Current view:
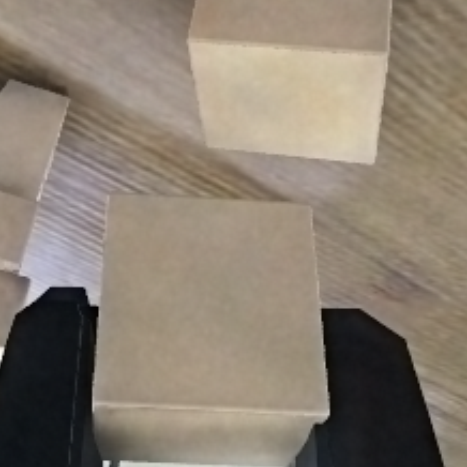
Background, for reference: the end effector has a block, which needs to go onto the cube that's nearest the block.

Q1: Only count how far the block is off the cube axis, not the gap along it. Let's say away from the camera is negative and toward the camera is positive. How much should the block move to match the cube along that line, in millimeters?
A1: +9.4 mm
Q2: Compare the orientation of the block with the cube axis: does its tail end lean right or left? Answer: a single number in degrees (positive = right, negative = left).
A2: 10
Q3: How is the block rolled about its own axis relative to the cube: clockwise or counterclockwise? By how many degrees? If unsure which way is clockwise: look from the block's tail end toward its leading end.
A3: clockwise, 11°
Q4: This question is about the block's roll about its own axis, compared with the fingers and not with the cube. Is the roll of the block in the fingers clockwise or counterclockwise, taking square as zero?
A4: clockwise
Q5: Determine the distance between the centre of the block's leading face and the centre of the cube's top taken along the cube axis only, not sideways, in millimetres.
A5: 20.6 mm
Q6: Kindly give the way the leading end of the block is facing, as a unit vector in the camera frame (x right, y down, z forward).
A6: [0.03, -0.80, 0.60]
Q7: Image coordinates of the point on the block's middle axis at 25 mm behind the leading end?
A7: (200, 405)
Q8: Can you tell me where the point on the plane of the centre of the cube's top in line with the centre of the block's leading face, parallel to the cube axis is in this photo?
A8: (220, 129)
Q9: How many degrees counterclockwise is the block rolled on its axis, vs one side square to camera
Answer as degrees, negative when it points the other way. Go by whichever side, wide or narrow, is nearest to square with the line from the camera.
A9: -5
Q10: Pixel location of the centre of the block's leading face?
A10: (200, 238)
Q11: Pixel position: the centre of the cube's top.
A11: (286, 107)
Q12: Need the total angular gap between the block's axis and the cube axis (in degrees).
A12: 10°
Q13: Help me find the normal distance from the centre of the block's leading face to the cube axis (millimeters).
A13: 13.8 mm
